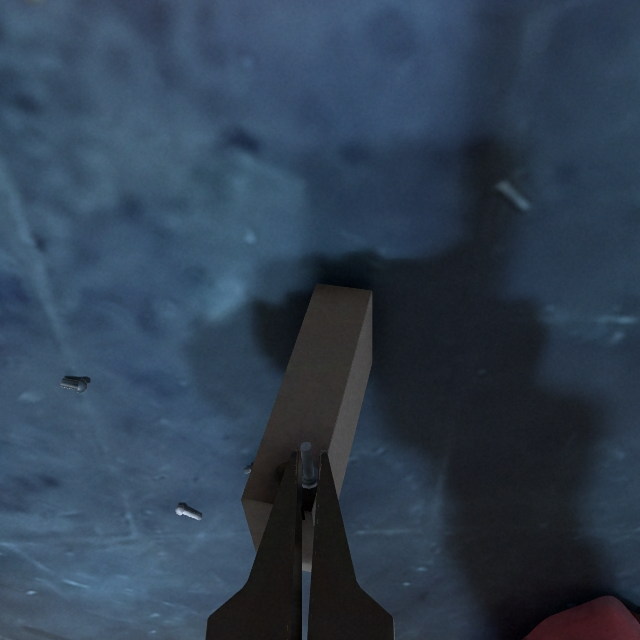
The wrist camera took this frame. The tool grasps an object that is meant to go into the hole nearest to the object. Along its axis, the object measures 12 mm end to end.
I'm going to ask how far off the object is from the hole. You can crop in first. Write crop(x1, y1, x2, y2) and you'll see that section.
crop(230, 410, 360, 540)
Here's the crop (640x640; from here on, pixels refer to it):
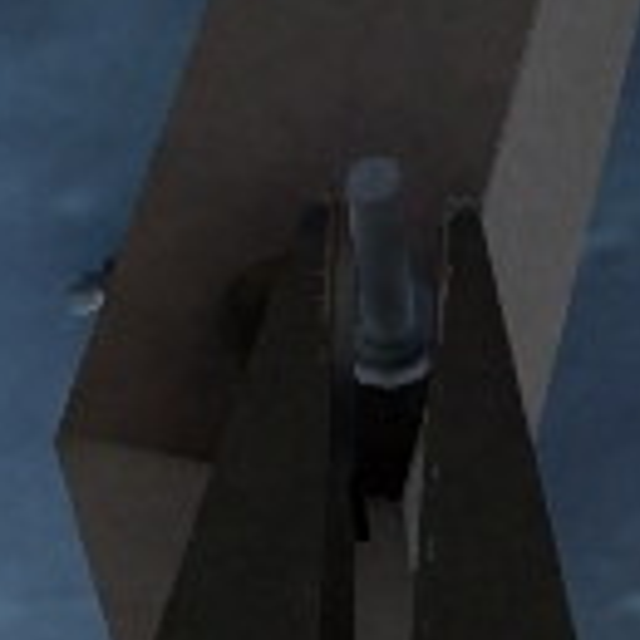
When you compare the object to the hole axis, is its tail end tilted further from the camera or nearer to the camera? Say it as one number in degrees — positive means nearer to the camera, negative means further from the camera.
-6
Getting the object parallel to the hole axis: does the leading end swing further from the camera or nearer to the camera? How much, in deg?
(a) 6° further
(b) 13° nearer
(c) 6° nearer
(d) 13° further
a
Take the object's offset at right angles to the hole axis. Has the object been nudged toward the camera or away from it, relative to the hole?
Toward it
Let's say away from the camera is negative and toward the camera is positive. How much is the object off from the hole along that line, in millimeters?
+3 mm
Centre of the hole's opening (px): (287,317)
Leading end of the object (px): (393,356)
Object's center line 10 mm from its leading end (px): (375,201)
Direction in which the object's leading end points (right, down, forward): [0.06, 0.75, 0.66]
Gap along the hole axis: 1 mm
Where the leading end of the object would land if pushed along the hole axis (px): (395,367)
